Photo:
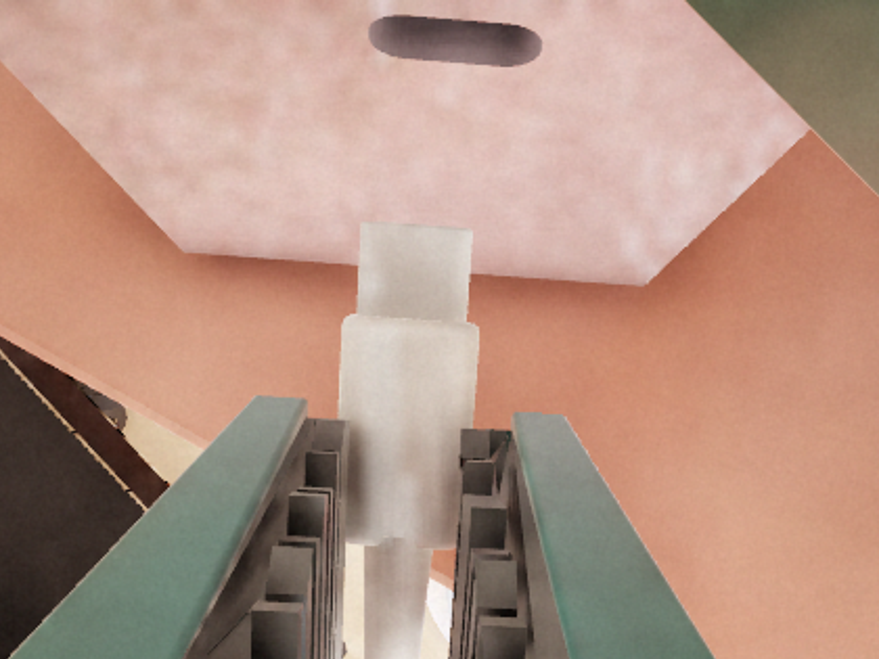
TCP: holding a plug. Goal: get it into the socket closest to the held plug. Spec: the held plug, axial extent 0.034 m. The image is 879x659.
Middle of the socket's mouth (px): (455,42)
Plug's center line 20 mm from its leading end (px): (401,490)
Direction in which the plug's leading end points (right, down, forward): [0.07, -0.98, -0.21]
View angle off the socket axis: 66°
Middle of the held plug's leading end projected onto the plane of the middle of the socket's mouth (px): (426,78)
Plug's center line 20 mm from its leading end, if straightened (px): (399,496)

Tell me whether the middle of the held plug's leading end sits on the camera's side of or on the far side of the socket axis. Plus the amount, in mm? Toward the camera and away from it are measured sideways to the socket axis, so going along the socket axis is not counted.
6.3 mm to the far side

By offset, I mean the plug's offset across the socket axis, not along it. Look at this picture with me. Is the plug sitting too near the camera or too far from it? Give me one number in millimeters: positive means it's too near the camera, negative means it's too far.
-6.3 mm

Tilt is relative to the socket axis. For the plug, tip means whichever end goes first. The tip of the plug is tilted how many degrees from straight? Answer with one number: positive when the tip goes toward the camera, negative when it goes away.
+12°

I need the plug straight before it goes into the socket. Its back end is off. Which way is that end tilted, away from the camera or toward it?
Away from the camera.

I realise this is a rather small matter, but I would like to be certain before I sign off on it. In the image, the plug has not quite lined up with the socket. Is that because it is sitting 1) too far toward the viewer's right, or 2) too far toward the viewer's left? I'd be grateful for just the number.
2

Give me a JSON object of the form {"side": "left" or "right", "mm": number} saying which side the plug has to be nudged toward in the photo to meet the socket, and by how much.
{"side": "right", "mm": 1.8}
